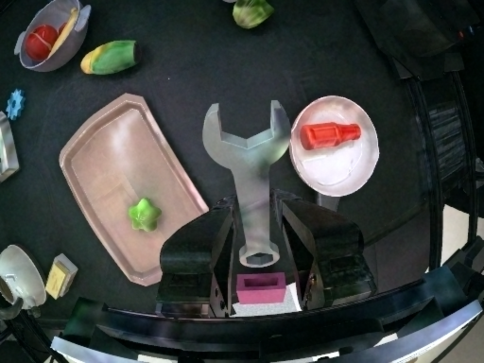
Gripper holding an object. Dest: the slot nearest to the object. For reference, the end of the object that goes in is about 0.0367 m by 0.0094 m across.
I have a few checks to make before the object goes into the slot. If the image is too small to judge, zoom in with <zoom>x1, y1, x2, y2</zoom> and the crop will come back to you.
<zoom>150, 140, 340, 330</zoom>
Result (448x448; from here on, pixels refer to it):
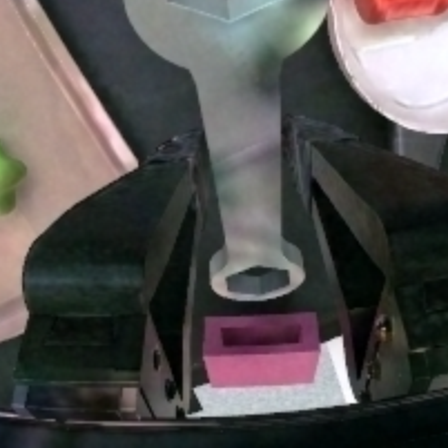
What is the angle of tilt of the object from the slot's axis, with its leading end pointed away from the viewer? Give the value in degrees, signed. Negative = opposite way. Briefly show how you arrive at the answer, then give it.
If it were straight, the object would be seen about 30° from end-on
It's seen about 24° from end-on
Its tail end leans 30 - 24 = 6° toward the viewer, so its leading end points away from the viewer
So: 6
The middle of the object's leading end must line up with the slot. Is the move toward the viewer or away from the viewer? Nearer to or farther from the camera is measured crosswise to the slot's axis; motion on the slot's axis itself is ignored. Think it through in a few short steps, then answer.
Leading end at (258, 290), slot at (261, 335)
Gap along the axis ≈ 27.7 mm
Pushed straight in, it lands at (259, 319)
Its miss has a component of 16.2 px away from the viewer
Scale that way ≈ 1.88 px/mm
Offset = 16.2 / 1.88 = 8.6 mm
So: toward
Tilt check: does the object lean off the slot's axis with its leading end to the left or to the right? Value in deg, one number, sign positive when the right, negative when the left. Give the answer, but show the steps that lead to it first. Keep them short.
Leading end at (258, 290)
50 mm back along its center line: (253, 230)
If it were straight, that would be at (257, 218)
The difference has a component of 3.6 px to the left
At about 2.89 px/mm, that's 3.6 / 2.89 = 1.2 mm
Its tail end leans asin(1.2 / 50) = 1° that way, so its leading end points to the right
So: 1
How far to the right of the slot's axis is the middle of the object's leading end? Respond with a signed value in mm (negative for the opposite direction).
-0.9
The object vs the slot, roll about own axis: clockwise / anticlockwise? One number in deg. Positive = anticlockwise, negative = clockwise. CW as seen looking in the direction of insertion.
3
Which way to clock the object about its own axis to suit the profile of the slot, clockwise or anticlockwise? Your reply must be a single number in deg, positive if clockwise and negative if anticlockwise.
3
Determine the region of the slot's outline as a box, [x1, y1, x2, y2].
[220, 323, 303, 346]
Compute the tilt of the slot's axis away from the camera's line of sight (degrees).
25°
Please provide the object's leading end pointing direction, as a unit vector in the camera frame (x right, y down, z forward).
[0.10, 0.72, 0.69]
